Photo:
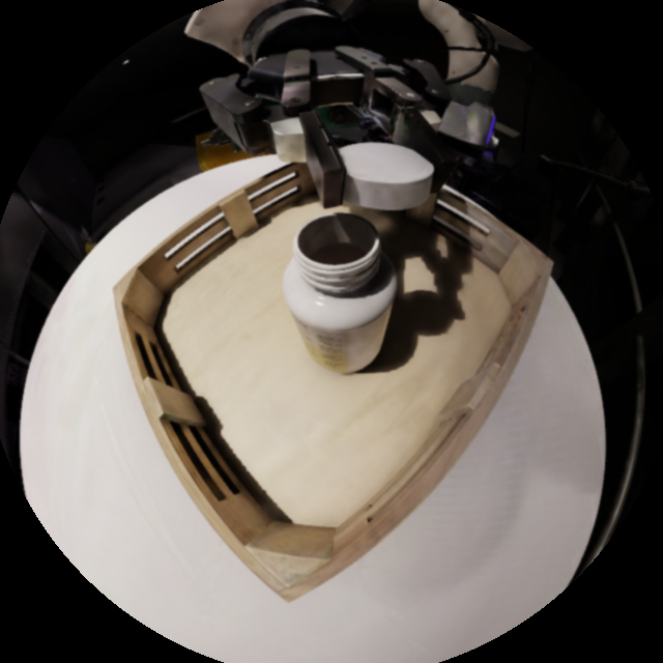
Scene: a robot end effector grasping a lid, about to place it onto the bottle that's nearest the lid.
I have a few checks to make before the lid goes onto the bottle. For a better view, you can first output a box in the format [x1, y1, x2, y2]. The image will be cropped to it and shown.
[210, 130, 460, 380]
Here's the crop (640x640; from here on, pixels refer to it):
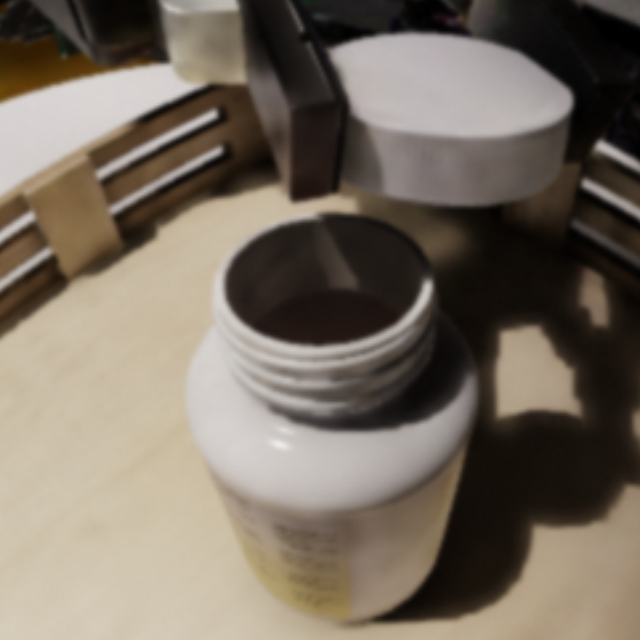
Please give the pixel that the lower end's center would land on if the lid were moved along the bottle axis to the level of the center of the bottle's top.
(430, 216)
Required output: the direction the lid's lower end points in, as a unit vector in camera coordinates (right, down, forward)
[0.08, 0.43, 0.90]
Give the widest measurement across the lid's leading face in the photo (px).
255 px
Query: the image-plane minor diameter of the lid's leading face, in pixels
117 px
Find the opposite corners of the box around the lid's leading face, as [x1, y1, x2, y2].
[308, 87, 561, 207]
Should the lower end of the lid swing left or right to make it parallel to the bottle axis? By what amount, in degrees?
left, 0.2°
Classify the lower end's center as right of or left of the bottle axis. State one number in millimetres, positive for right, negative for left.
17.4
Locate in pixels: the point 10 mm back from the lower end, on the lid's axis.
(439, 82)
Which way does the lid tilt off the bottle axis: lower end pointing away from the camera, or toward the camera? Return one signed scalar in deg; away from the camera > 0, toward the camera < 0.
0.8
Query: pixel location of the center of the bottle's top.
(323, 273)
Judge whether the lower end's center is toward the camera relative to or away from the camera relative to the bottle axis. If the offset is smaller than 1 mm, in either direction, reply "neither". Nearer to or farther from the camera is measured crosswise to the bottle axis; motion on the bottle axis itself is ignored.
away
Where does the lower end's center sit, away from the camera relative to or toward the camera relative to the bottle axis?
away
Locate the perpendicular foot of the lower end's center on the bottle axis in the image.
(316, 189)
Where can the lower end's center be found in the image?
(436, 137)
